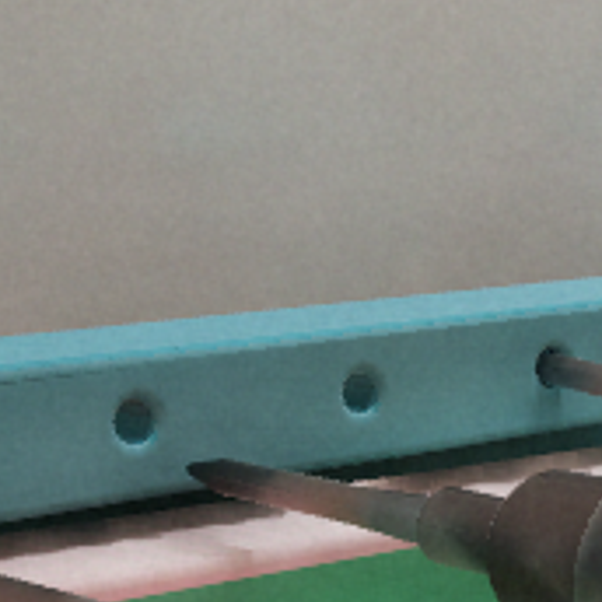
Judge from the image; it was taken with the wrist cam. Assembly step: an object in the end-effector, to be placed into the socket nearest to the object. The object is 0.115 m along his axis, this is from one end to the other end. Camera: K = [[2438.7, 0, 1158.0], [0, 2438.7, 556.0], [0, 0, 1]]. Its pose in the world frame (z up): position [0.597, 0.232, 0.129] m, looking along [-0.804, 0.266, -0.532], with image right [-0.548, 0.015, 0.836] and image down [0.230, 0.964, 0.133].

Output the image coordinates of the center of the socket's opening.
(138, 422)
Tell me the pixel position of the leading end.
(191, 469)
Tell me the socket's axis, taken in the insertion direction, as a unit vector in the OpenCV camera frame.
[-0.84, -0.13, 0.53]
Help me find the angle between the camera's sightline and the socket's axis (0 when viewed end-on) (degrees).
35
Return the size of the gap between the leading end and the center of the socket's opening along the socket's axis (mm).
1.3
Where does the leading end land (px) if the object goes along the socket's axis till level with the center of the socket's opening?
(176, 466)
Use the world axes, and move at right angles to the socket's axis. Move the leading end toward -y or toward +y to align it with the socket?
-y
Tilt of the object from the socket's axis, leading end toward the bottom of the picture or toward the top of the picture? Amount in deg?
1° up
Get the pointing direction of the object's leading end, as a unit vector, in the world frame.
[-0.01, -0.02, -1.00]
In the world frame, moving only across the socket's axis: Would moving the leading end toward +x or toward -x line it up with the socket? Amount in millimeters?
2.0 mm +x
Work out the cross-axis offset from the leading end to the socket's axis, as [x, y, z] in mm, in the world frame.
[2.0, -2.9, 0.0]
